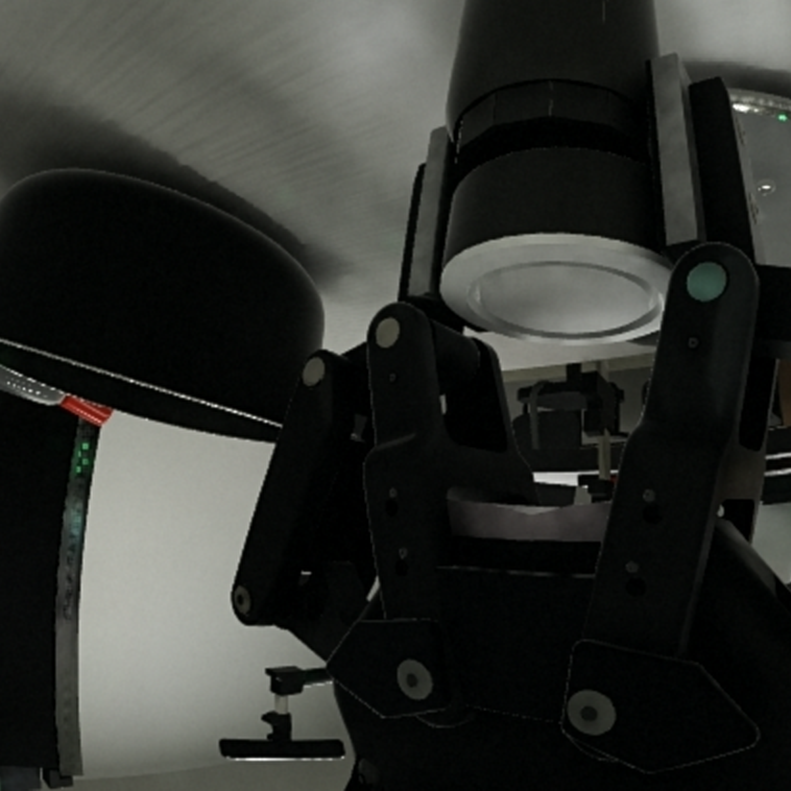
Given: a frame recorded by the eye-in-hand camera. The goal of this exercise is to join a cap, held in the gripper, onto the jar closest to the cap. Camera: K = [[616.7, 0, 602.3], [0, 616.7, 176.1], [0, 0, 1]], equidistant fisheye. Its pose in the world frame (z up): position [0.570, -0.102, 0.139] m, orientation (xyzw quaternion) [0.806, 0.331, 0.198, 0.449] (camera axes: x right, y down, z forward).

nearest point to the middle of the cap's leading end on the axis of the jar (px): (553, 203)
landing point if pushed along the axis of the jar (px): (568, 191)
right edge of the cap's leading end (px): (683, 222)
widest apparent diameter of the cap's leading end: 232 px
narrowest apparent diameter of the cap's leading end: 122 px
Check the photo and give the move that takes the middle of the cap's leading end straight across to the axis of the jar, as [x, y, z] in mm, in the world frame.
[-5.2, 2.1, 0.0]
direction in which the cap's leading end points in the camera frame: [0.01, -0.82, 0.57]
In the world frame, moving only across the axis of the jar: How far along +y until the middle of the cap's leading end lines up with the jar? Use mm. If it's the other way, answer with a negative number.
2.1
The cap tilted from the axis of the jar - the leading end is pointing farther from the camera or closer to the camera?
farther
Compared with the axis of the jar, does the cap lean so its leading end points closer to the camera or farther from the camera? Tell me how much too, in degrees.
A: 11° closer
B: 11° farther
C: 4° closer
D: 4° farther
D
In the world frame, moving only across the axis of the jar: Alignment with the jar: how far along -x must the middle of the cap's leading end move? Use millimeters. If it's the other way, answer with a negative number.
5.2
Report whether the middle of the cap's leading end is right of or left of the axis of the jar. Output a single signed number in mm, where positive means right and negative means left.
2.5
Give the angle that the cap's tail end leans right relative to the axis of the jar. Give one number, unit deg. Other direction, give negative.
-2
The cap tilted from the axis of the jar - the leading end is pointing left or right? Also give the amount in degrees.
2° right
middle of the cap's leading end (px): (568, 217)
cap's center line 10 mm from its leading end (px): (565, 267)
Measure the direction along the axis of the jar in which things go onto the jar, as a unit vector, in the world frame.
[0.00, 0.00, -1.00]
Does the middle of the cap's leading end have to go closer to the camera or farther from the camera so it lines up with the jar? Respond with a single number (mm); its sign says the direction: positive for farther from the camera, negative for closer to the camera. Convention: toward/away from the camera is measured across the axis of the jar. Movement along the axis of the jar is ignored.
-5.0
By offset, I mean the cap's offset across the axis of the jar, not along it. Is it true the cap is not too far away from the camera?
No
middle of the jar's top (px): (554, 177)
